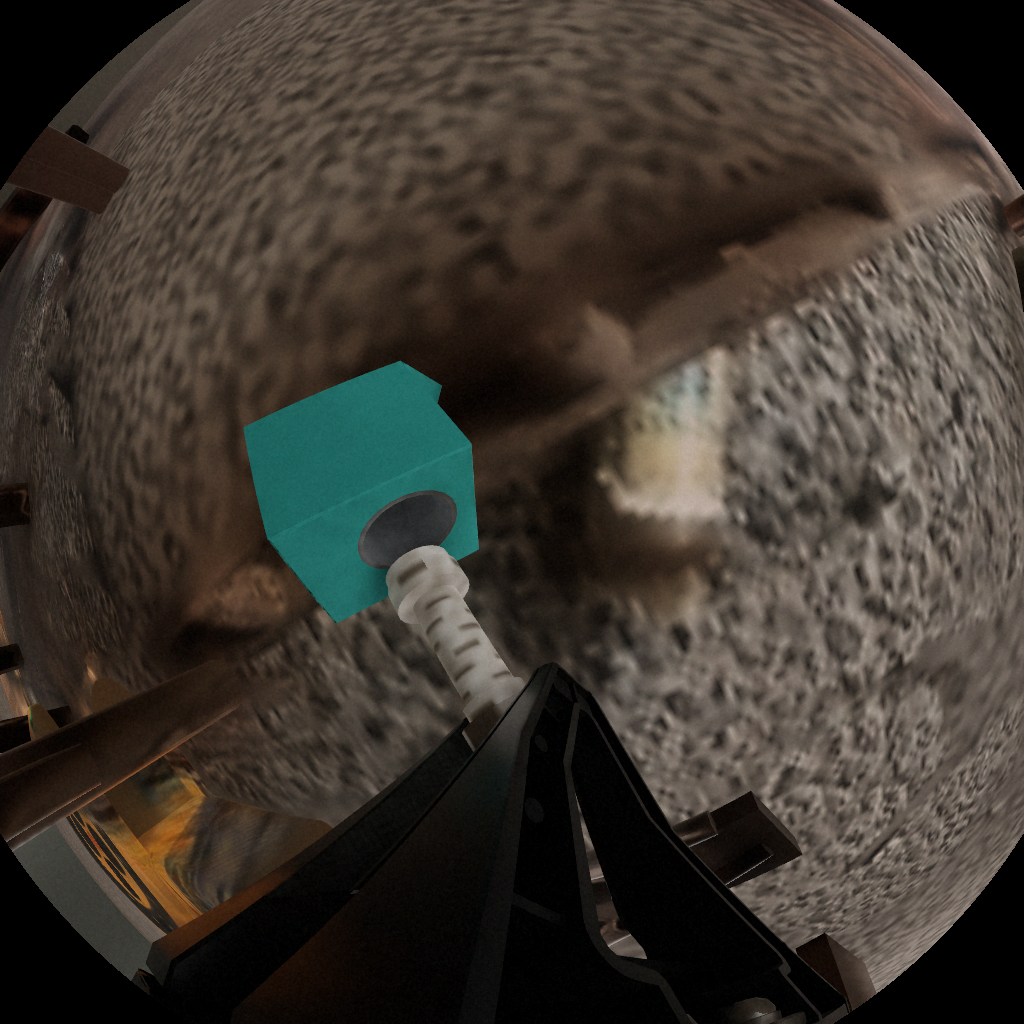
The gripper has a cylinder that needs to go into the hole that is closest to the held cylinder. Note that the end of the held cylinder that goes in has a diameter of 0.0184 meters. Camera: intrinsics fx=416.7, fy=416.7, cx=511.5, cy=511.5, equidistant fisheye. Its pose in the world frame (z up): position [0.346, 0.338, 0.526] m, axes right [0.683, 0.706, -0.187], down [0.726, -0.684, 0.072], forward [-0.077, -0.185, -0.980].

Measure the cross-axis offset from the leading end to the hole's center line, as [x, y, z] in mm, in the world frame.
[-2.8, 6.6, 5.6]
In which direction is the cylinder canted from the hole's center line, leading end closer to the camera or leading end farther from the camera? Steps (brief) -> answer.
Leading end at [416, 568]
30 mm back along its center line: [476, 670]
If it were straight, that would be at [480, 670]
The difference has a component of 1.7 px closer to the camera
At about 1.15 px/mm, that's 1.7 / 1.15 = 1.5 mm
Its rear end leans asin(1.5 / 30) = 3° that way, so its leading end points farther from the camera
Answer: farther
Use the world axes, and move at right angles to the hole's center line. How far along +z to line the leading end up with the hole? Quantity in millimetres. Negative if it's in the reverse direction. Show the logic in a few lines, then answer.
Move right ≈ 2.8 mm, along [0.19, 0.88, -0.44]
Move farther from the camera ≈ -8.6 mm, along [0.38, -0.47, -0.79]
z: 2.8 × -0.44 + -8.6 × -0.79 = 5.6 mm
Answer: 5.6
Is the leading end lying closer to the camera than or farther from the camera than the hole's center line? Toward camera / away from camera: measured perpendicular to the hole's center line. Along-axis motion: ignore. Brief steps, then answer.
Leading end at [416, 568], hole at [409, 532]
Gap along the axis ≈ 4.4 mm
Pushed straight in, it lands at [409, 555]
Its miss has a component of 19.9 px farther from the camera
Scale that way ≈ 2.31 px/mm
Offset = 19.9 / 2.31 = 8.6 mm
Answer: farther
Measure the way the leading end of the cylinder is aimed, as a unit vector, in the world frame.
[-0.88, -0.02, -0.48]
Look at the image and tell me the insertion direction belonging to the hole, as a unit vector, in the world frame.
[-0.90, -0.02, -0.43]
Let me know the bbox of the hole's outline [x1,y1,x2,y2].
[363, 494, 452, 565]
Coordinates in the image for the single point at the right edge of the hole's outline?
[451, 507]
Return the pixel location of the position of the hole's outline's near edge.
[393, 504]
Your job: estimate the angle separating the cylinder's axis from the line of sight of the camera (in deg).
57°
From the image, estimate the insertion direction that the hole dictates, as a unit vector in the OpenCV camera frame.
[-0.55, -0.68, 0.49]
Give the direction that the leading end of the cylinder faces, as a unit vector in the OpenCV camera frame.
[-0.53, -0.66, 0.54]
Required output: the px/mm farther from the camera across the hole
2.5
